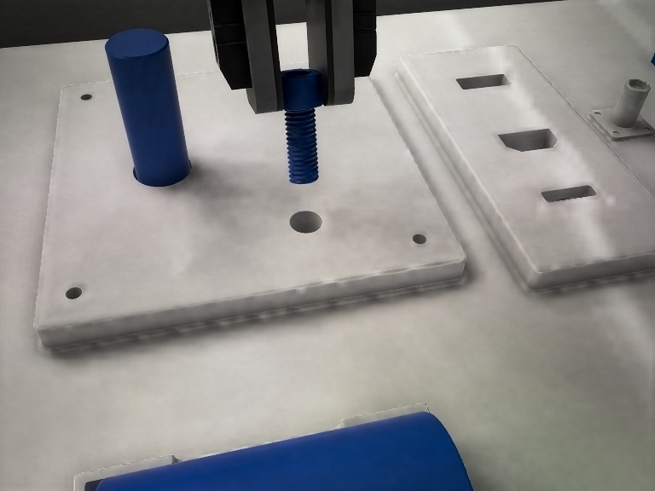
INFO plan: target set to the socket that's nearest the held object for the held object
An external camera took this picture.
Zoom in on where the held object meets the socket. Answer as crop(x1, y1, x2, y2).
crop(150, 0, 410, 260)
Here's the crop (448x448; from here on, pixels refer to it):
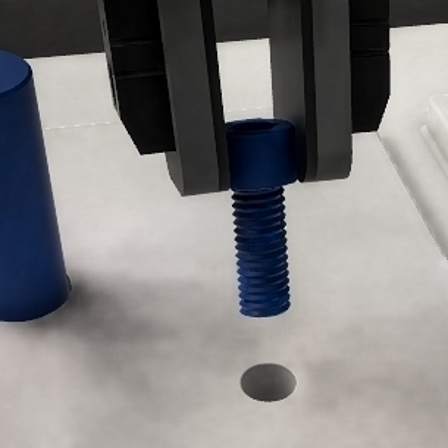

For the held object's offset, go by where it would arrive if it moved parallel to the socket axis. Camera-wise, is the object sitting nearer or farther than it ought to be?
farther

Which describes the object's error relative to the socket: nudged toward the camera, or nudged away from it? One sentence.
It's nudged away from the camera.

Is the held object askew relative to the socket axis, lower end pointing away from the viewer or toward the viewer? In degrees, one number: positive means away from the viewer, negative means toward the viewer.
-20

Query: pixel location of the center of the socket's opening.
[268, 381]

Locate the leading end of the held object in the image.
[265, 309]

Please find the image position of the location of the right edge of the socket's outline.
[296, 381]

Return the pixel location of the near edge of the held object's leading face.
[264, 317]

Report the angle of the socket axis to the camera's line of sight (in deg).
47 deg

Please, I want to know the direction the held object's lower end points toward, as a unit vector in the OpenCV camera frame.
[0.04, 0.90, 0.43]

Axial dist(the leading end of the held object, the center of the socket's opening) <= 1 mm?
no

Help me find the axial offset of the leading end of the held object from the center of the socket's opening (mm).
11.7 mm

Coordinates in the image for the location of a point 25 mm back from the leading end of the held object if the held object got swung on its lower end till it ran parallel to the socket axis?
[264, 170]

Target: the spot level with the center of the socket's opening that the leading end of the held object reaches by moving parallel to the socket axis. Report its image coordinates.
[265, 364]

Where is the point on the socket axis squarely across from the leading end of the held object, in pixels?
[268, 326]

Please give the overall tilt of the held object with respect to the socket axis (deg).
20 deg
